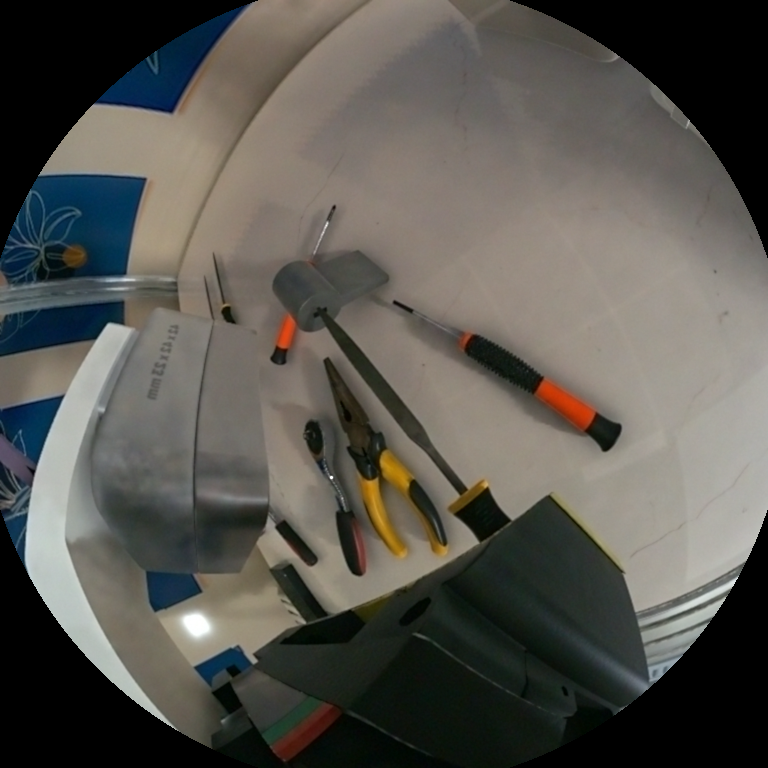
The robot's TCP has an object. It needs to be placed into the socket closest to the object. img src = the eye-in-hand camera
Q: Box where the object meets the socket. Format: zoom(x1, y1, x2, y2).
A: zoom(270, 260, 370, 360)
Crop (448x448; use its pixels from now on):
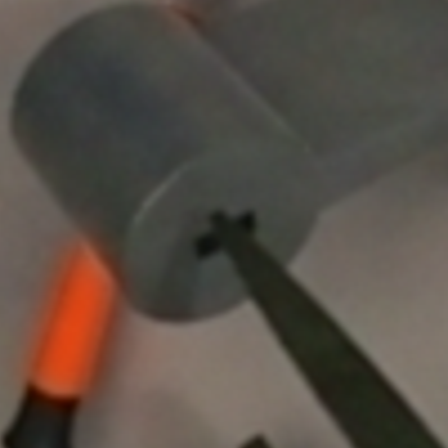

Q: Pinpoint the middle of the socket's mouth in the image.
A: (225, 235)

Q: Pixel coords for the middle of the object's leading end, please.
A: (214, 214)

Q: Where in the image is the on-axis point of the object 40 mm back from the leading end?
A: (382, 429)

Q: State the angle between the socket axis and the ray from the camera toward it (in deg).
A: 51.7 degrees

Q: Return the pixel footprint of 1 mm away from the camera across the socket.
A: 4.7

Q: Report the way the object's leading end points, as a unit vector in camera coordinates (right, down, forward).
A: [-0.56, -0.71, 0.43]

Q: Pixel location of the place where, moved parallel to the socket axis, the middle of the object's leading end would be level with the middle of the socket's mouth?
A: (198, 195)

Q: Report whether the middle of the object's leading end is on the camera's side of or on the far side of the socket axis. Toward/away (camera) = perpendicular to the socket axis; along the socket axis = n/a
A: Camera's side

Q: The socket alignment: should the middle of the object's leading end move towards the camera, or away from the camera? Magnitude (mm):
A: Away, 9.8 mm

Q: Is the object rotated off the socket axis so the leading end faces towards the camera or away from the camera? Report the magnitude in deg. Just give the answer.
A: Away, 6.8 degrees

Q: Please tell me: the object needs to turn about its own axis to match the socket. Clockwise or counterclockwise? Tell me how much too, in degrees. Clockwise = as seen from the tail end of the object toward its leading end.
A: Hard to tell from this view: somewhere between 31.0 degrees clockwise and 4.0 degrees counterclockwise. I'd look again from closer, or from another side.

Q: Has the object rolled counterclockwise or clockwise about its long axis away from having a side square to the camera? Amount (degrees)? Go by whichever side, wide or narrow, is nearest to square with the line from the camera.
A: Can't tell exactly from this view: probably between 32.0 degrees clockwise and 3.0 degrees counterclockwise. A closer look or another angle would help.
